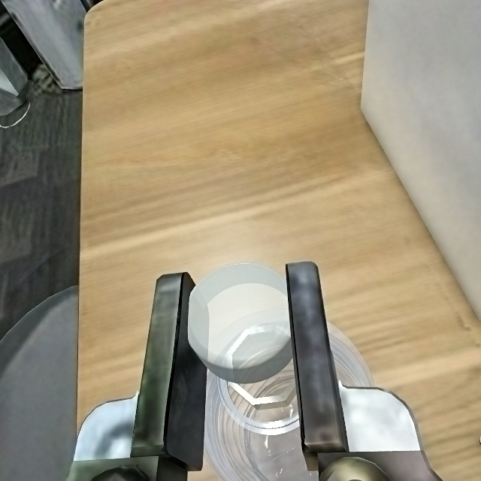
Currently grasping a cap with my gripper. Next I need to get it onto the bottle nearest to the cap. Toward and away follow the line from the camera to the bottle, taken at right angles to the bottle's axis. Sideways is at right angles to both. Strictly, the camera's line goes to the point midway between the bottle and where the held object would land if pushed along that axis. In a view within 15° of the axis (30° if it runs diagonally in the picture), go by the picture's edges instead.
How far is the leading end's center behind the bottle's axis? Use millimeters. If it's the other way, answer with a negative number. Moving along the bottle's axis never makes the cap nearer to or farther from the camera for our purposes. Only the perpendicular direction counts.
+5.8
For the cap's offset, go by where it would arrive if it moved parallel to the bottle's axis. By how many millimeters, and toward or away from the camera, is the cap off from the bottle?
5.8 mm away from the camera.
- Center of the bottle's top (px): (264, 363)
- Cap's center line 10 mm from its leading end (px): (239, 310)
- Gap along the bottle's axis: 10.6 mm
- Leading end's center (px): (247, 329)
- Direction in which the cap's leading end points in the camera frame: [0.18, 0.59, 0.79]
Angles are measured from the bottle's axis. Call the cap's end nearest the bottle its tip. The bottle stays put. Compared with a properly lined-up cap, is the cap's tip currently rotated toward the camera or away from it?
The tip is rotated 4.2° toward the camera.
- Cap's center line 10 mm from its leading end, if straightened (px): (239, 314)
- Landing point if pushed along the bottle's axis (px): (254, 343)
